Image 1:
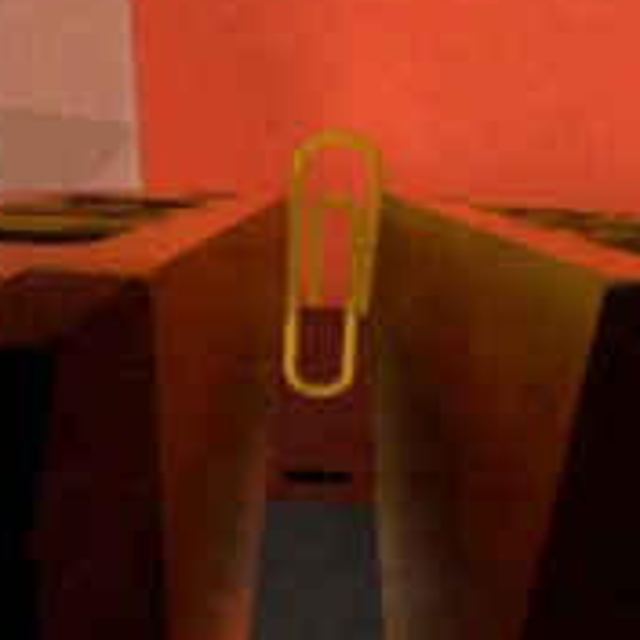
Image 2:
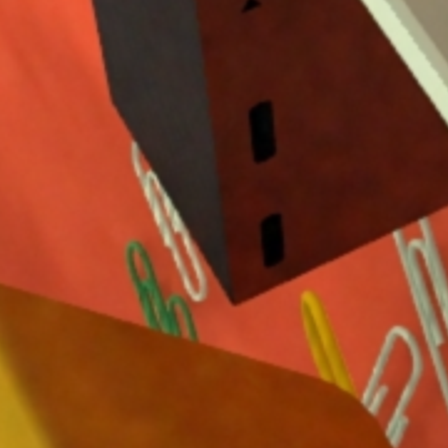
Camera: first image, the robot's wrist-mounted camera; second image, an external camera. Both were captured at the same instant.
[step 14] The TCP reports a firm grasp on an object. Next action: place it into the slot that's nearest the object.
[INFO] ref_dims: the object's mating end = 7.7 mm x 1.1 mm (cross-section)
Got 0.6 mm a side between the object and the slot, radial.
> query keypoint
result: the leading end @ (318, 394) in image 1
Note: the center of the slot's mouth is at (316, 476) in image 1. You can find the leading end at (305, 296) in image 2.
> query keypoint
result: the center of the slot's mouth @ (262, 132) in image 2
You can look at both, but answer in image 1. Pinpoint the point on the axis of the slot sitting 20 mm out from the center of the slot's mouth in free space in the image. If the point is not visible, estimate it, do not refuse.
(319, 347)
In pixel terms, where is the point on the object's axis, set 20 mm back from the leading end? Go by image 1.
(324, 259)
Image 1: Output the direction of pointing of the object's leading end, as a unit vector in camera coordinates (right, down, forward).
[-0.02, 0.80, 0.60]
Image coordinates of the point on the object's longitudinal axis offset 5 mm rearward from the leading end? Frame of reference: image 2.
(324, 347)
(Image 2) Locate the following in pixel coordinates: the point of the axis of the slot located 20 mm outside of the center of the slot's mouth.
(373, 305)
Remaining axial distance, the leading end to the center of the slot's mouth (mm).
17 mm
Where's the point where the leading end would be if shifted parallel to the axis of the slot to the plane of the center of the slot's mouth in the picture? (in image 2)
(216, 153)
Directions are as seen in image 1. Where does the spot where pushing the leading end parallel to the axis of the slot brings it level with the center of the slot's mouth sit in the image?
(315, 501)
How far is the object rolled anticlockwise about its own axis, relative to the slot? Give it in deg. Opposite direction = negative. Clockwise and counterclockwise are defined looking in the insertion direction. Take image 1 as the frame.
-1
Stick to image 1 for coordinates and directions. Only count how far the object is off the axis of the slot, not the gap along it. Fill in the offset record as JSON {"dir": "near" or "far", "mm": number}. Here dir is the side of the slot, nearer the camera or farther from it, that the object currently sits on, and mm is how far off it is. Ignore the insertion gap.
{"dir": "near", "mm": 4}
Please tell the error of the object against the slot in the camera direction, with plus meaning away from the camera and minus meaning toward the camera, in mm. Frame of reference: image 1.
-4 mm
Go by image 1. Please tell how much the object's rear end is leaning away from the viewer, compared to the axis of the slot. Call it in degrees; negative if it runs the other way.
-10
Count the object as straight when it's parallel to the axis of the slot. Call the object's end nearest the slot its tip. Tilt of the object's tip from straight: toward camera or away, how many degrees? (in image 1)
Away, 10°
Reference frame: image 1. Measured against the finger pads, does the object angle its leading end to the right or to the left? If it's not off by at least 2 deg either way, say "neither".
neither
